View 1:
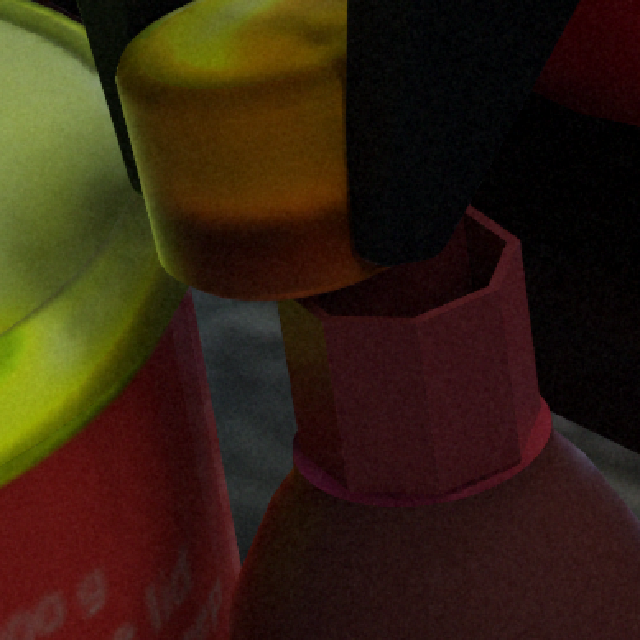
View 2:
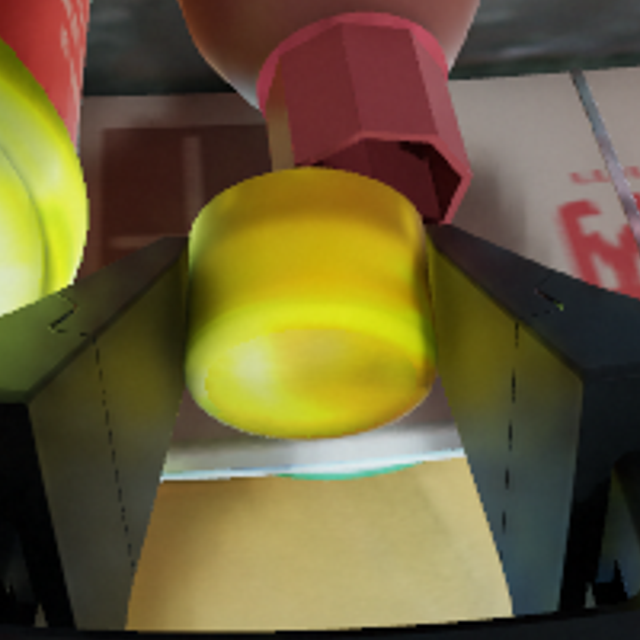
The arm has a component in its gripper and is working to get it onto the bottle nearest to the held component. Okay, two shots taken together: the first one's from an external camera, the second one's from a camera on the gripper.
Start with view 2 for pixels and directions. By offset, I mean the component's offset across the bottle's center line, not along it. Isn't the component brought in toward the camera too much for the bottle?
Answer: No
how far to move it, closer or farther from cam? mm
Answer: closer, 3.5 mm
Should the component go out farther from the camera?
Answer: No
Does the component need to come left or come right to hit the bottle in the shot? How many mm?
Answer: Right, 10.7 mm
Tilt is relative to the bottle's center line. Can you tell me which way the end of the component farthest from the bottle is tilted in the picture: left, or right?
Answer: Left
